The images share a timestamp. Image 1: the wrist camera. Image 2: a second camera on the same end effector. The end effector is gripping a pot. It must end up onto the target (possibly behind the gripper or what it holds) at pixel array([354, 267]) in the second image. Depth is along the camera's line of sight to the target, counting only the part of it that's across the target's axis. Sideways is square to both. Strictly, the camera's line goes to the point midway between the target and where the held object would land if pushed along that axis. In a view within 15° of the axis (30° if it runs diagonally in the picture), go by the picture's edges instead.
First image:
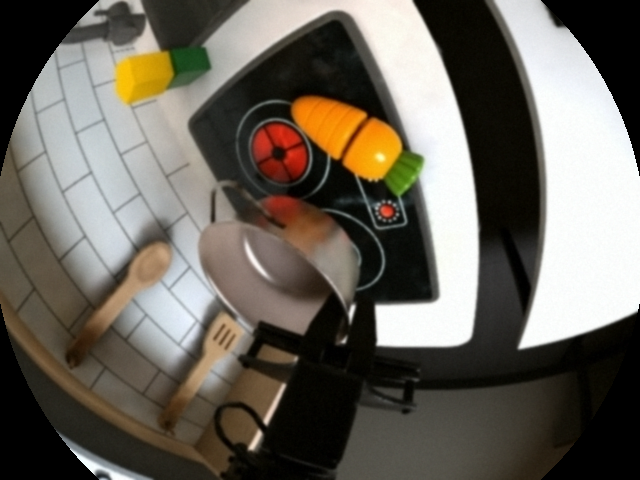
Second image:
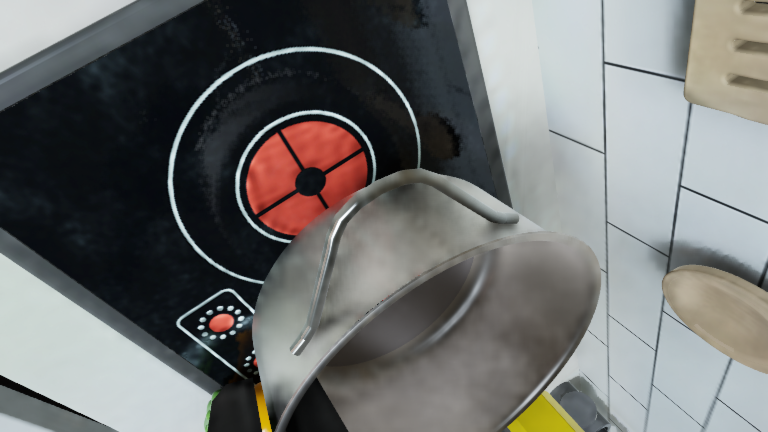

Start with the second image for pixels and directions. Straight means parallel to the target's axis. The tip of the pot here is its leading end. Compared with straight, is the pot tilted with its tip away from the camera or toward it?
It's tilted with its tip toward the camera.

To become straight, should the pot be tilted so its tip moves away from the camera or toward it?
It should be tilted so its tip moves away from the camera.

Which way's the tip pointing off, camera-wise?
Toward the camera.

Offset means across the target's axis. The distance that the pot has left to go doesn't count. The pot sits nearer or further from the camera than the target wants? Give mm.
Nearer, 19.9 mm.
